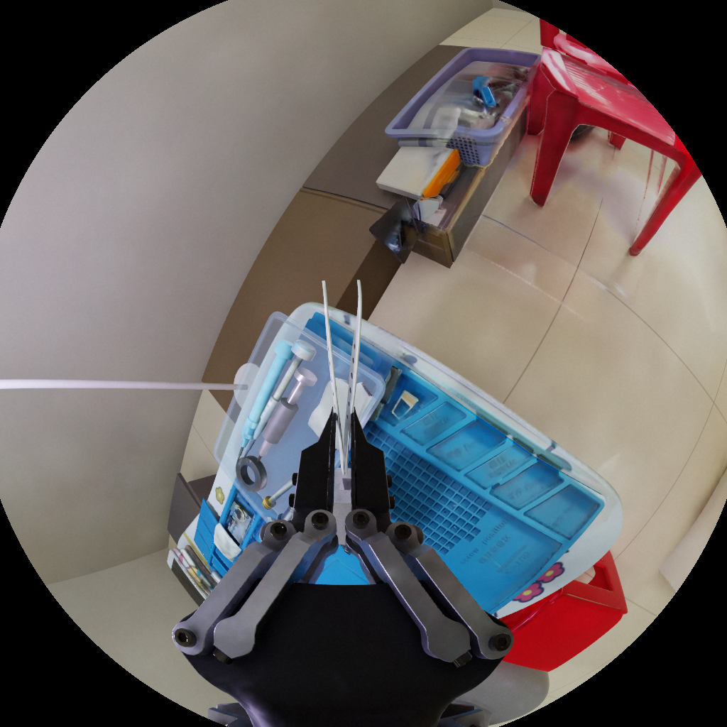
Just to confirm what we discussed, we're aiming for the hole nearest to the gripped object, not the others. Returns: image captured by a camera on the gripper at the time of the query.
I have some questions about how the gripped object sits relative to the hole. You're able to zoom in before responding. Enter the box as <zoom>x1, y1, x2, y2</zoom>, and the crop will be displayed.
<zoom>310, 420, 410, 520</zoom>
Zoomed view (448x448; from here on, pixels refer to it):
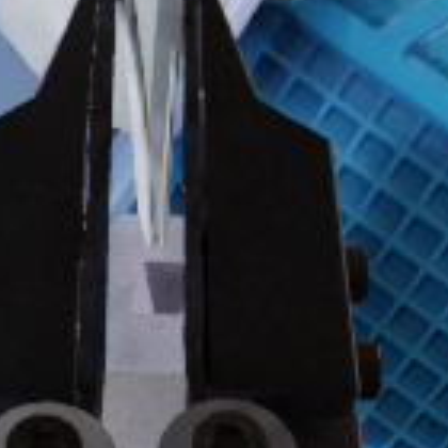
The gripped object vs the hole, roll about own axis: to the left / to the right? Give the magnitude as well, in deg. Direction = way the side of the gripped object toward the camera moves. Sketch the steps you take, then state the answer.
Across its leading end, its midline runs from (142, 227) to (163, 224)
Matched to the hole, that would run from (142, 224) to (163, 227)
So it's rolled about 23° to the right
So: right, 23°
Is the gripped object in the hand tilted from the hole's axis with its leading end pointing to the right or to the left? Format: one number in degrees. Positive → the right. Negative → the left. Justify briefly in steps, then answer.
Leading end at (152, 226)
30 mm back along its center line: (150, 64)
If it were straight, that would be at (122, 42)
The difference has a component of 24.0 px to the right
At about 8.18 px/mm, that's 24.0 / 8.18 = 2.9 mm
Its back end leans asin(2.9 / 30) = 6° that way, so its leading end points to the left
So: -6
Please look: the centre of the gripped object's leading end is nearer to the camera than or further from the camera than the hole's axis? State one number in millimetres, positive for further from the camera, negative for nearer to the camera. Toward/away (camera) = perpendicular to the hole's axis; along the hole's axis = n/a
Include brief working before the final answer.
Leading end at (152, 226), hole at (161, 287)
Gap along the axis ≈ 11.6 mm
Pushed straight in, it lands at (163, 286)
Its miss has a component of 0.2 px further from the camera
Scale that way ≈ 4.64 px/mm
Offset = 0.2 / 4.64 = 0.0 mm
So: 0.0
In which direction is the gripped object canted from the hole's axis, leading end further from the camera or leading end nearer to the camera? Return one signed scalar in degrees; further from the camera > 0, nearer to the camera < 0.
10
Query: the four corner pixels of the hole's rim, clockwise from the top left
(144, 260), (194, 263), (179, 315), (127, 312)
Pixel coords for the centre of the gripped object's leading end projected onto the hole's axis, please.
(151, 226)
